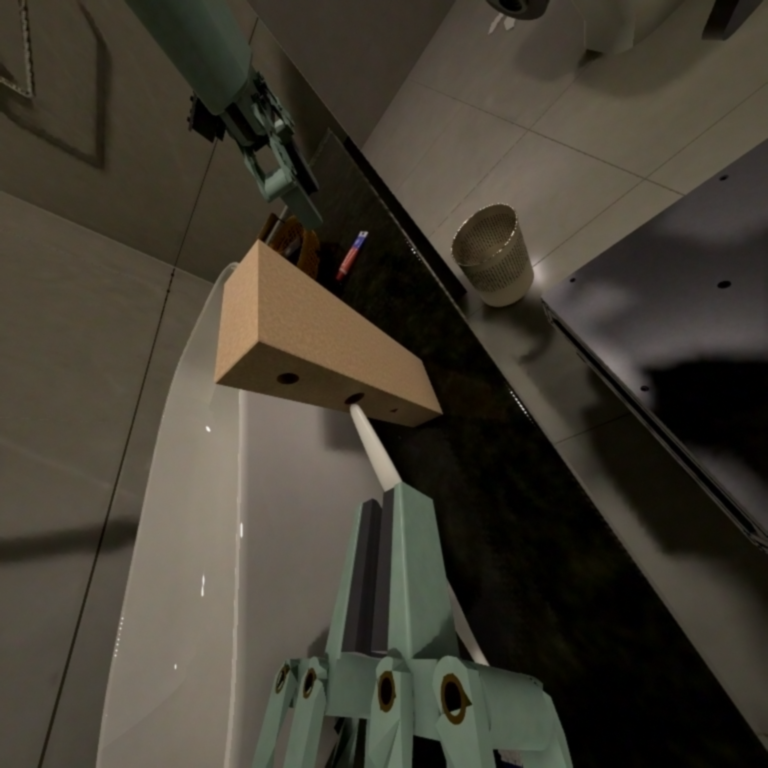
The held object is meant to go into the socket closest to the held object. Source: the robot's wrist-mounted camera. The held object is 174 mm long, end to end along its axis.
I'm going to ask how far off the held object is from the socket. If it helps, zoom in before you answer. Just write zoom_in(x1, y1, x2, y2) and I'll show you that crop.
zoom_in(300, 380, 430, 510)
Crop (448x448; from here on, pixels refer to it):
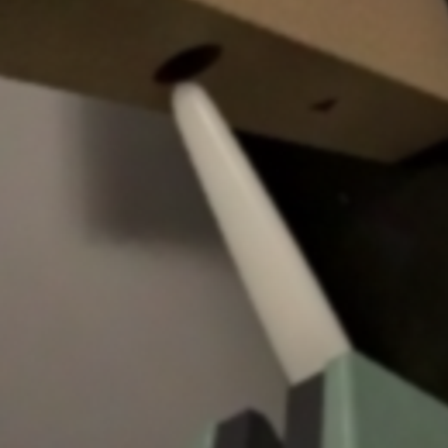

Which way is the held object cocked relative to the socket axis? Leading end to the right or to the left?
left

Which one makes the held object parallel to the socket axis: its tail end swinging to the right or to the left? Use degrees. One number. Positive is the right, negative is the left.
-14

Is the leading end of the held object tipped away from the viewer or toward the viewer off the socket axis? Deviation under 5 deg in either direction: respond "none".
toward

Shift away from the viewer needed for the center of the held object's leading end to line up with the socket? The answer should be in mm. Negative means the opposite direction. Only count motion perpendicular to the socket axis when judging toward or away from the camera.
-5

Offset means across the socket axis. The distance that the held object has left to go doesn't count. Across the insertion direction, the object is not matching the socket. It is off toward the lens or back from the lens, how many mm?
Back from the lens, 5 mm.
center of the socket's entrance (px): (187, 64)
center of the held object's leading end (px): (180, 84)
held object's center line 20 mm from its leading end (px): (235, 194)
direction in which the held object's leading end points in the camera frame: [-0.46, -0.86, 0.21]
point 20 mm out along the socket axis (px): (213, 183)
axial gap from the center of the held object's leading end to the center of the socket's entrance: 1 mm
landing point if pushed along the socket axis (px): (179, 78)
